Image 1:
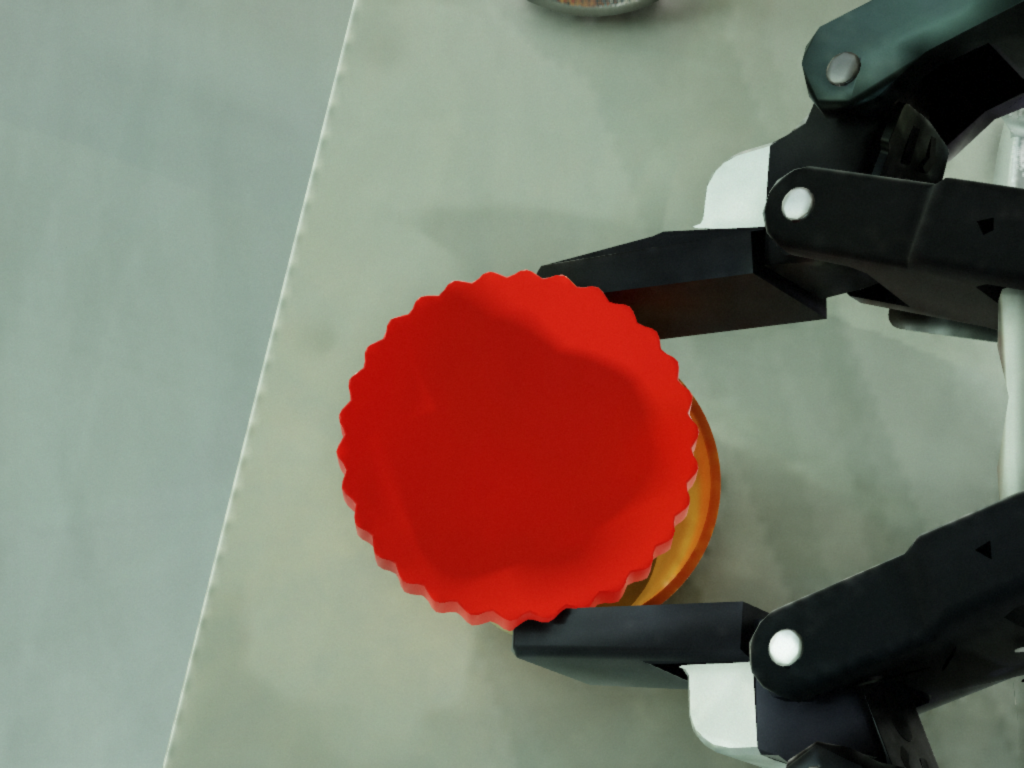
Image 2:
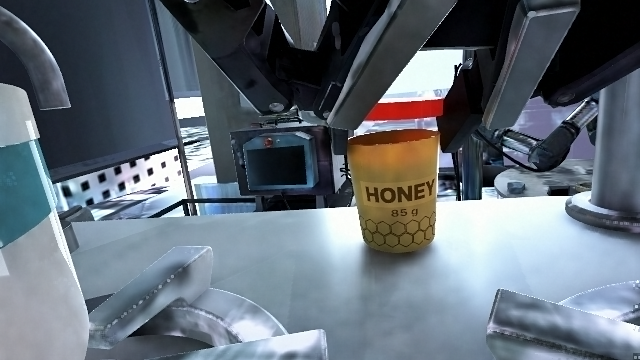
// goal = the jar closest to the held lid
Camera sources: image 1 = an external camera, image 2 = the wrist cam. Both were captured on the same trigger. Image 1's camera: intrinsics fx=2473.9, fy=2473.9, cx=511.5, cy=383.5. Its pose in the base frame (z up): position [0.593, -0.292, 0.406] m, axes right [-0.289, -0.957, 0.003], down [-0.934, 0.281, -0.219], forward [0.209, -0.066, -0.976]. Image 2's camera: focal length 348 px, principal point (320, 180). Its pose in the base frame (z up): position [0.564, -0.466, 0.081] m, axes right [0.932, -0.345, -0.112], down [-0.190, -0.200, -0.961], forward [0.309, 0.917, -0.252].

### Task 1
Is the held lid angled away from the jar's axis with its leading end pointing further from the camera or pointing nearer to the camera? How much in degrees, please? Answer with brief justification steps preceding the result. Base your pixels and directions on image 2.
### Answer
If it were straight, the held lid would be seen about 85° from end-on
It's seen about 85° from end-on
Its tail end leans 85 - 85 = 0°
Final answer: 0 degrees

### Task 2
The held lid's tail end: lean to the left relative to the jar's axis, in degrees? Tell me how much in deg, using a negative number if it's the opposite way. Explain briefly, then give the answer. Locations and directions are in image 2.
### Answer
Leading end at (390, 115)
10 mm back along its center line: (390, 95)
If it were straight, that would be at (388, 95)
The difference has a component of 1.2 px to the right
At about 2.1 px/mm, that's 1.2 / 2.1 = 0.6 mm
Its tail end leans asin(0.6 / 10) = 3° that way, so its leading end points to the left
Final answer: -3

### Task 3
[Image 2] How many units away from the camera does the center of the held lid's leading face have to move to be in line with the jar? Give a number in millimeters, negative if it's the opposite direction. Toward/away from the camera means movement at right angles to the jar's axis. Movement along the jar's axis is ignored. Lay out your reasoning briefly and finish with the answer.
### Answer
Leading end at (390, 115), jar at (390, 135)
Gap along the axis ≈ 8.8 mm
Pushed straight on, it lands at (391, 133)
Its miss has a component of 2.1 px further from the camera
Scale that way ≈ 0.3 px/mm
Offset = 2.1 / 0.3 = 7.0 mm
Final answer: -7.0
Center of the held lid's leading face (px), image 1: (517, 454)
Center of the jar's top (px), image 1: (564, 480)
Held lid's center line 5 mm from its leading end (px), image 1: (518, 445)
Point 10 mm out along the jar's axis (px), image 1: (566, 467)
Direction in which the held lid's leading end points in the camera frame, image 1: [0.00, 0.28, 0.96]
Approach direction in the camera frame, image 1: [0.00, 0.22, 0.98]
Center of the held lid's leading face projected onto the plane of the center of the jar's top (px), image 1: (517, 466)
